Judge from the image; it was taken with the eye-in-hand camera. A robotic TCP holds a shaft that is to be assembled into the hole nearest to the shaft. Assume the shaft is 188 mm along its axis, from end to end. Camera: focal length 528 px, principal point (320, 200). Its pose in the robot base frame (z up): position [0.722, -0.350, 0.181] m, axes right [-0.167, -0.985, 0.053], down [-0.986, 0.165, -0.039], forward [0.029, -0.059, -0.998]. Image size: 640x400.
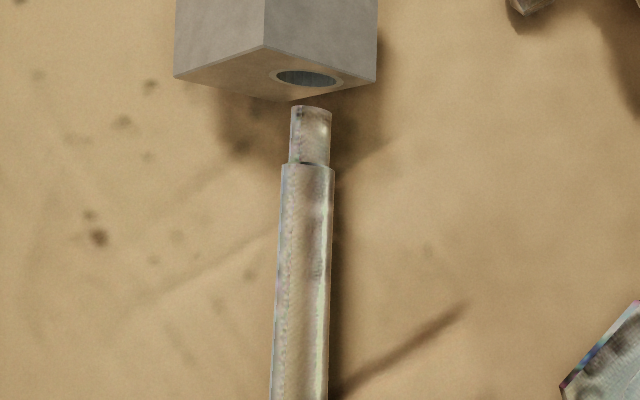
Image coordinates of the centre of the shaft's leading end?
(311, 110)
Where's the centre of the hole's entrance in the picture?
(306, 79)
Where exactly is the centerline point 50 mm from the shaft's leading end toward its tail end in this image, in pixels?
(303, 292)
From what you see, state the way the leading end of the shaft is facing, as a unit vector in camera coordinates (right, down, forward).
[0.04, -1.00, 0.06]
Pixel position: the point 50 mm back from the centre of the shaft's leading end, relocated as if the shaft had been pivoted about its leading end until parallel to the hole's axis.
(305, 292)
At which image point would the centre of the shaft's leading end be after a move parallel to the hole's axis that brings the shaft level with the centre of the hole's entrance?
(312, 79)
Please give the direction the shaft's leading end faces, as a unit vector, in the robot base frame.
[0.98, -0.21, -0.02]
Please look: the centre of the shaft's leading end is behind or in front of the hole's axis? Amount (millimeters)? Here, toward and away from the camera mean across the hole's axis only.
0 mm
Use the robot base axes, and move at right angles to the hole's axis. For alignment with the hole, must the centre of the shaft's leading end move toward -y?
No
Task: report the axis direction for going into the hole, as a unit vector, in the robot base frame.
[0.98, -0.20, 0.00]
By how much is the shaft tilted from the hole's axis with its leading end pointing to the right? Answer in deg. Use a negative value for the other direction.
1
